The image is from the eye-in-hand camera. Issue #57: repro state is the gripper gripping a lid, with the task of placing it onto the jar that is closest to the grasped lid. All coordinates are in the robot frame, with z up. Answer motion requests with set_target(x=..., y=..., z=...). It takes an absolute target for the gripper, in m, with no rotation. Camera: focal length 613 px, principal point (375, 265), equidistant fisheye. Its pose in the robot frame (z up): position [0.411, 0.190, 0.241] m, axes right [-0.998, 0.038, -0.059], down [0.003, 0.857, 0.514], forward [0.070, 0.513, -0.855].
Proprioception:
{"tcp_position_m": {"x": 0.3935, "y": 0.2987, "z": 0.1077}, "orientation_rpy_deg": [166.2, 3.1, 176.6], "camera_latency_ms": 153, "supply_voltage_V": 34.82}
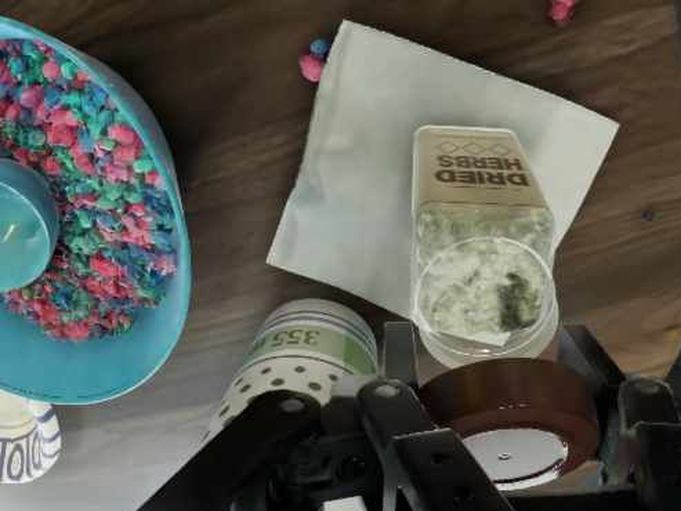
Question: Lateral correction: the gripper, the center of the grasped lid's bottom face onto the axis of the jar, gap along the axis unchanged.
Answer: set_target(x=0.3944, y=0.2918, z=0.1077)

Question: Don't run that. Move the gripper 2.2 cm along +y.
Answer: set_target(x=0.3935, y=0.3207, z=0.1077)
